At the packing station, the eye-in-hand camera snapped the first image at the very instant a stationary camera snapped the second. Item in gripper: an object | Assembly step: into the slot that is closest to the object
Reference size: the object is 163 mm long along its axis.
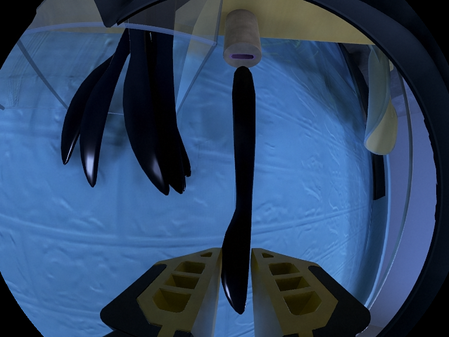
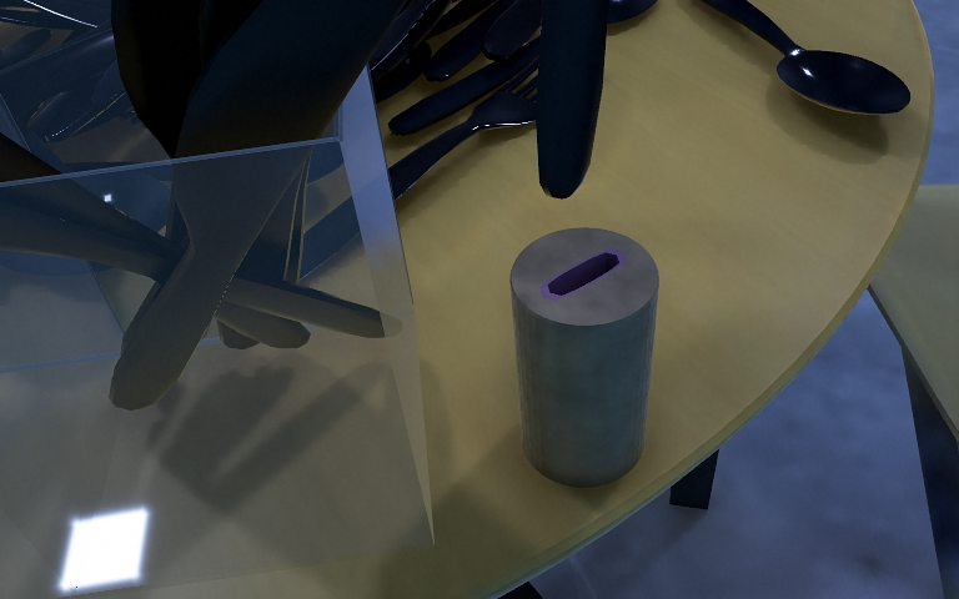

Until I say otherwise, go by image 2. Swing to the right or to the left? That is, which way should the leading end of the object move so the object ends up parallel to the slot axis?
Right

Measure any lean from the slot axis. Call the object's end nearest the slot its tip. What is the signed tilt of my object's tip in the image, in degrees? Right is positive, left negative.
-2°

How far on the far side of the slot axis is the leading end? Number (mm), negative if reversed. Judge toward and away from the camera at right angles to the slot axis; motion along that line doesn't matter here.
4.1

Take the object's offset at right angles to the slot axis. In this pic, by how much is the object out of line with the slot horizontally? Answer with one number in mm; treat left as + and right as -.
+3.6 mm

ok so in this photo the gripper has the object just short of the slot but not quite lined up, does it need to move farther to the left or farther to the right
farther to the right

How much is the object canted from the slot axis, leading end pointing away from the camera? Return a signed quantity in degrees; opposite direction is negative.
4

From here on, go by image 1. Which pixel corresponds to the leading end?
[243, 67]

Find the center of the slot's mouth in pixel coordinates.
[242, 56]

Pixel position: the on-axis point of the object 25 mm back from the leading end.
[243, 100]

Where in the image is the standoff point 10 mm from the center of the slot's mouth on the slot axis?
[242, 66]

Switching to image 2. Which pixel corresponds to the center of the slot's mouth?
[583, 273]

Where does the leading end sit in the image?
[564, 193]

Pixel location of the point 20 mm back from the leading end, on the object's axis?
[567, 98]

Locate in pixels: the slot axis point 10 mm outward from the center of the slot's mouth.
[584, 232]

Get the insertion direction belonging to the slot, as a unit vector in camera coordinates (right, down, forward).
[0.08, 0.72, 0.69]

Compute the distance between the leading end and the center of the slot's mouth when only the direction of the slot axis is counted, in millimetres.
15.7 mm

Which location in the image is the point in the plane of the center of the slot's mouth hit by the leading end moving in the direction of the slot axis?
[564, 259]

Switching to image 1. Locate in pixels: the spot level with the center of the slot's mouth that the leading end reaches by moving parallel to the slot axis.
[242, 51]
